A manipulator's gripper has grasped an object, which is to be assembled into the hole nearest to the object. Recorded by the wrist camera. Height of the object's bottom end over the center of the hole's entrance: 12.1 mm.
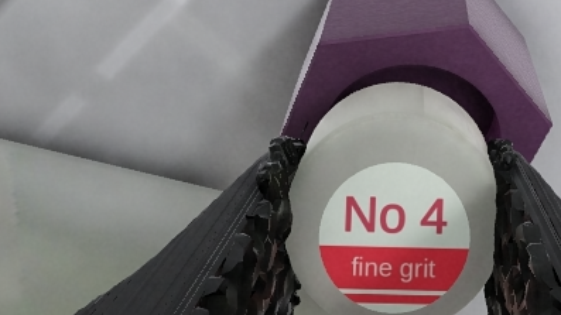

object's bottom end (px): (397, 176)
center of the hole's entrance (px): (411, 143)
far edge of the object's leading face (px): (393, 271)
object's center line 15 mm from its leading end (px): (394, 217)
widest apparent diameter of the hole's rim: 180 px
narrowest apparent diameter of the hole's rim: 150 px
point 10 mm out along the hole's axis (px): (410, 181)
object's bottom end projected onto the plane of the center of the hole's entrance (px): (399, 129)

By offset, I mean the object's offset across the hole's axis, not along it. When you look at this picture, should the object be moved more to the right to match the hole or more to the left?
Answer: right

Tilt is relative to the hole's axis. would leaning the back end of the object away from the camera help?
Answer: yes

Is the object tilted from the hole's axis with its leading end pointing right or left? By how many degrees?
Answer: 0°

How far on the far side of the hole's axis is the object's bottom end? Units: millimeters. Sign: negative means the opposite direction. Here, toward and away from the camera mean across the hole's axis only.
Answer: -2.8

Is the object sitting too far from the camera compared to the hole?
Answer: No
